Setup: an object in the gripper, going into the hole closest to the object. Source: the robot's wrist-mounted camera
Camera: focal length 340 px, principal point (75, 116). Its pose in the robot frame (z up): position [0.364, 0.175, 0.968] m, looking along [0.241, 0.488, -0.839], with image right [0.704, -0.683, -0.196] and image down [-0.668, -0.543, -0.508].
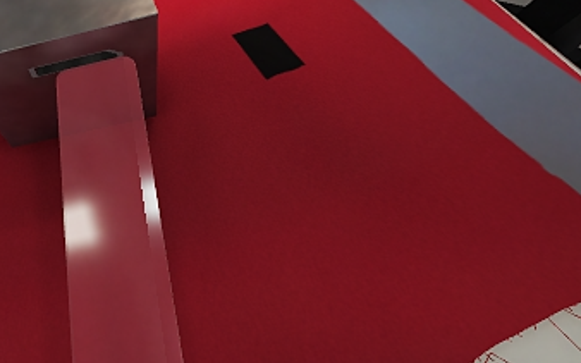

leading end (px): (94, 64)
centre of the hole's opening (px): (76, 62)
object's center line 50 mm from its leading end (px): (106, 180)
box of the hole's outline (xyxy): [33, 51, 117, 75]
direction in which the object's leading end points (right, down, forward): [-0.07, -0.93, 0.37]
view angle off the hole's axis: 49 deg
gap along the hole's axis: 7.2 mm
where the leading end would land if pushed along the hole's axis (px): (91, 52)
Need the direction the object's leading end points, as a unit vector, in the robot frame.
[0.66, 0.73, 0.17]
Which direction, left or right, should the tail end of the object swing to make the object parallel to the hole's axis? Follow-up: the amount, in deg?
right, 5 deg
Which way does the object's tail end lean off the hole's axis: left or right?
left
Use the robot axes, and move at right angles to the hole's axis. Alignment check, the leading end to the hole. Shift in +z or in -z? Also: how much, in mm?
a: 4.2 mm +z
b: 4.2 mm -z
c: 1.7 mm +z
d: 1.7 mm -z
b
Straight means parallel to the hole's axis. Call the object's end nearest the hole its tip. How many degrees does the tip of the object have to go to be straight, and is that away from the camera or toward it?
10°, away from the camera
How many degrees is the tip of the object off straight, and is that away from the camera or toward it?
10°, toward the camera
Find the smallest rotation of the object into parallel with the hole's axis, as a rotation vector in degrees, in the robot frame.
[-8, 6, 6]
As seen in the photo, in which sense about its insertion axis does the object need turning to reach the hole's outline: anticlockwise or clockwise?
clockwise
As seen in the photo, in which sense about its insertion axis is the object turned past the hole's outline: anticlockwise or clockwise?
anticlockwise
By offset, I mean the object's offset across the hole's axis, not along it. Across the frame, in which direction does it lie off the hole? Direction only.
right
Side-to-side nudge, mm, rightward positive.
-7.6 mm
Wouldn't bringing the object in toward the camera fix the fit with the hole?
No
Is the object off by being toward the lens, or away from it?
Toward the lens, 4.6 mm.
